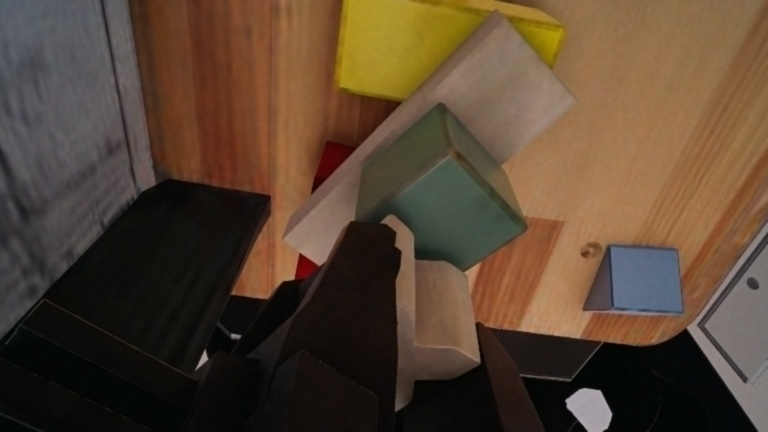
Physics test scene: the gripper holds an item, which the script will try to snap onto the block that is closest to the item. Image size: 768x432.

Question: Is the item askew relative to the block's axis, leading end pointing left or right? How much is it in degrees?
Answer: right, 1.1°
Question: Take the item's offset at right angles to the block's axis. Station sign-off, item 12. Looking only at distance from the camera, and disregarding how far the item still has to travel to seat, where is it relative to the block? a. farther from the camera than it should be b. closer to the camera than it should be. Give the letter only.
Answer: a
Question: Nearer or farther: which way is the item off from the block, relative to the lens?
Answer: Farther
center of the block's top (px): (440,229)
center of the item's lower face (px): (392,274)
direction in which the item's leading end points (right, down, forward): [0.05, -0.56, 0.83]
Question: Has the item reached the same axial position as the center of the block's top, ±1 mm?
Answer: no
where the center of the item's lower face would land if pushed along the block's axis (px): (392,256)
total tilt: 1.5°
